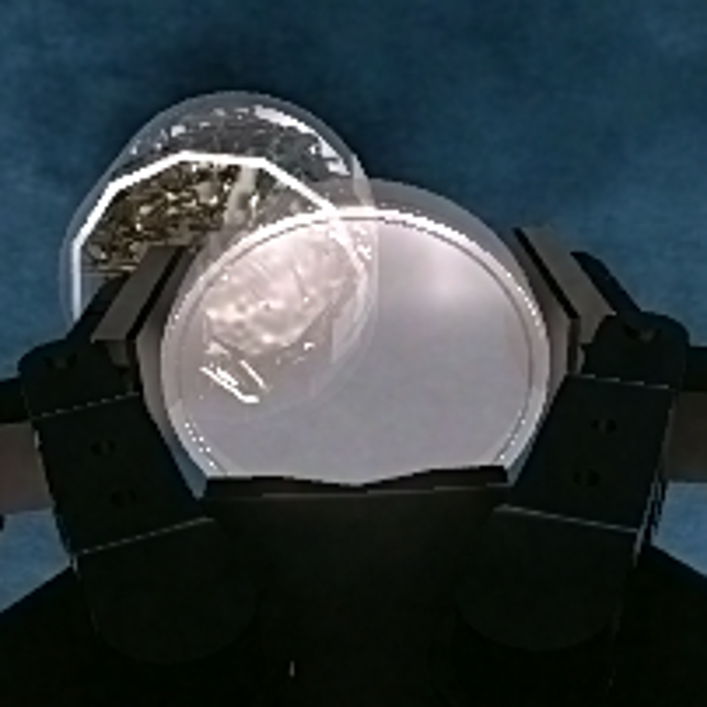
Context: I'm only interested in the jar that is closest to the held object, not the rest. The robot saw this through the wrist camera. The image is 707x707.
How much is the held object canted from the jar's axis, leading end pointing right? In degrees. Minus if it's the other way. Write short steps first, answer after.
Leading end at (354, 355)
10 mm back along its center line: (355, 389)
If it were straight, that would be at (354, 389)
The difference has a component of 0.8 px right
At about 6.92 px/mm, that's 0.8 / 6.92 = 0.1 mm
Its rear end leans asin(0.1 / 10) = 1° that way, so its leading end points left
Answer: -1
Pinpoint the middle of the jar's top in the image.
(215, 296)
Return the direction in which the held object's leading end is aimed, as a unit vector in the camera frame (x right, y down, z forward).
[0.03, -0.35, 0.94]
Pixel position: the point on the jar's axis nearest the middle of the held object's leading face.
(203, 334)
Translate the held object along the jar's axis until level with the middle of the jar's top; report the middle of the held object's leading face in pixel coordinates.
(354, 315)
